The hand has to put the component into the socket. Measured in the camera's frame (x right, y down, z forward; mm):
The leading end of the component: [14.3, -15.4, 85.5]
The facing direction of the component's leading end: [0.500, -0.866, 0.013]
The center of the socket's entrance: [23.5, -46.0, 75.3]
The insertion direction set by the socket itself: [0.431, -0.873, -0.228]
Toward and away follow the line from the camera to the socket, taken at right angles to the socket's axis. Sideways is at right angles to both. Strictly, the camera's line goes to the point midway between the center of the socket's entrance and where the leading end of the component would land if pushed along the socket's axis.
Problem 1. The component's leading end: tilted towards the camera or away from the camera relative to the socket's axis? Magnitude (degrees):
14 deg away
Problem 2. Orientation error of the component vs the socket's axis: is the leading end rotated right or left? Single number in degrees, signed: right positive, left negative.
3
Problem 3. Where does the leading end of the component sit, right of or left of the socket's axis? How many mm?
5.2 mm right
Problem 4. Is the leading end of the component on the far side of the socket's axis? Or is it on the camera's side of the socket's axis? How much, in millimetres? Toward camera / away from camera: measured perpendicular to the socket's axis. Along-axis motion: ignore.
2.9 mm to the far side
